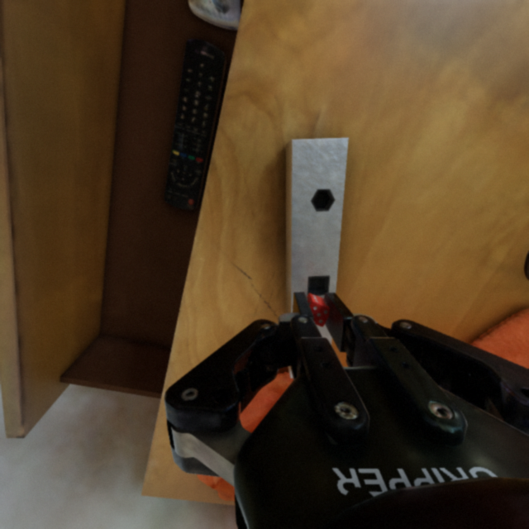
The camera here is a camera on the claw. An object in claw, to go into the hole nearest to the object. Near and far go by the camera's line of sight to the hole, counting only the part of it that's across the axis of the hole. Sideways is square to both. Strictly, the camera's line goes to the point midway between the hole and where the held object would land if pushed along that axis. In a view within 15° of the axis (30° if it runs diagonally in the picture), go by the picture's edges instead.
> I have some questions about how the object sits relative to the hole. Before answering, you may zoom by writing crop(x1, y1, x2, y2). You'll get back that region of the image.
crop(240, 240, 340, 340)
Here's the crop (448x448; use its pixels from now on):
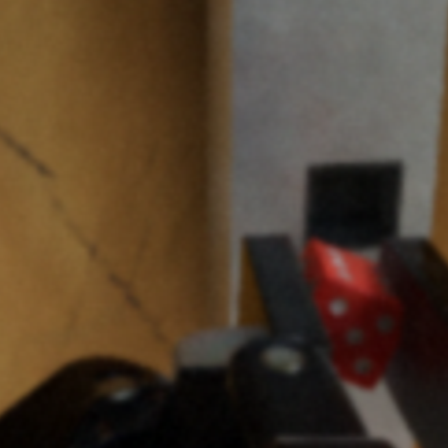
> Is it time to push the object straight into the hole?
No. Tilt the object's rear end 5 degrees farther from the camera, pivoting on its leading end. Turn it 25 degrees counterclockwise, as seen from its rear end. Shift the object 9.5 mm right. Then slide it straight in.
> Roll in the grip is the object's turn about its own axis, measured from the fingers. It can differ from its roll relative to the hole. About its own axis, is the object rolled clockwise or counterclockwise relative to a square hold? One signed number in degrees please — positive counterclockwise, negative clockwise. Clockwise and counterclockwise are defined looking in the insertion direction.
-22
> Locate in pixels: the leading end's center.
(331, 291)
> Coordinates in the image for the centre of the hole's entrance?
(353, 207)
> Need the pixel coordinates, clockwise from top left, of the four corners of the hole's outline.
(310, 169), (400, 164), (394, 244), (307, 249)
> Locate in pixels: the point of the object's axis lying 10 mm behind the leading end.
(345, 322)
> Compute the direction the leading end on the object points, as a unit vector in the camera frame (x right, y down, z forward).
[0.00, -0.29, 0.96]
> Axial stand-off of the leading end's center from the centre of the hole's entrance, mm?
20.2 mm
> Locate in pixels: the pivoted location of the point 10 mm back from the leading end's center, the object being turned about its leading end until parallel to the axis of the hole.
(348, 326)
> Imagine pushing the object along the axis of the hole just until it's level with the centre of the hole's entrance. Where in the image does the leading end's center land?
(303, 231)
